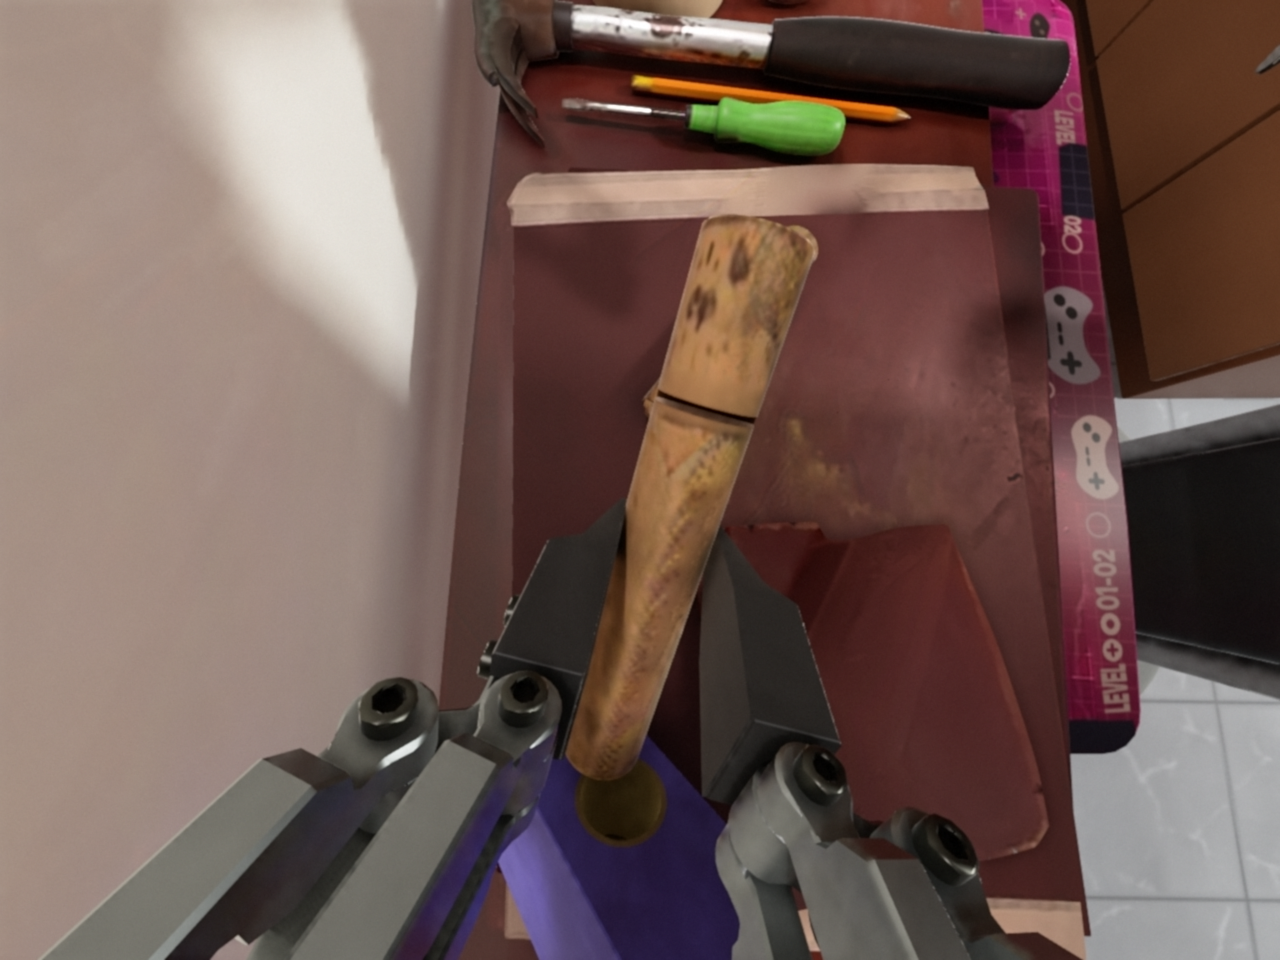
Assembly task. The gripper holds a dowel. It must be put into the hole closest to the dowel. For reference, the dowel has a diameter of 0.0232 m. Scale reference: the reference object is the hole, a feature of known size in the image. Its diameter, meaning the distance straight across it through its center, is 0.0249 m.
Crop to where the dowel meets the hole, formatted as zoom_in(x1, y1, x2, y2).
zoom_in(430, 480, 890, 940)
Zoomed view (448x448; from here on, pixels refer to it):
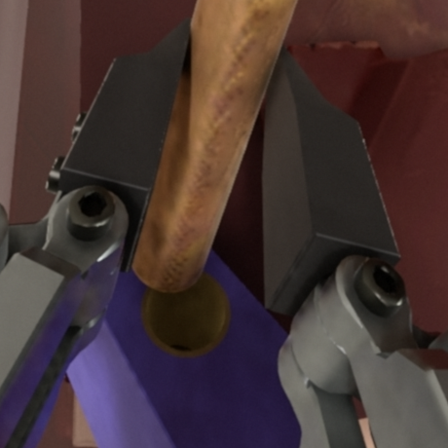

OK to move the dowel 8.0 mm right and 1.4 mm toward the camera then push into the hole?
Not yet. Tilt the dowel's tail end 8 deg left, pivoting on its leading end. Then make that move, and push it straight in.

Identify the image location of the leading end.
[166, 256]

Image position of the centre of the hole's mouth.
[186, 307]

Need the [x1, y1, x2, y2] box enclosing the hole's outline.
[146, 271, 224, 350]

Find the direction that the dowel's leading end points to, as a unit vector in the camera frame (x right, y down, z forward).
[-0.26, 0.92, 0.30]

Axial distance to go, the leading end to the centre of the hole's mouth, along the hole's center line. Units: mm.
18.0 mm

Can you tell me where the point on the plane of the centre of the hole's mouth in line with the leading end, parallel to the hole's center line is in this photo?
[161, 300]

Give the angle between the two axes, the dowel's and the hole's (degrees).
8 deg
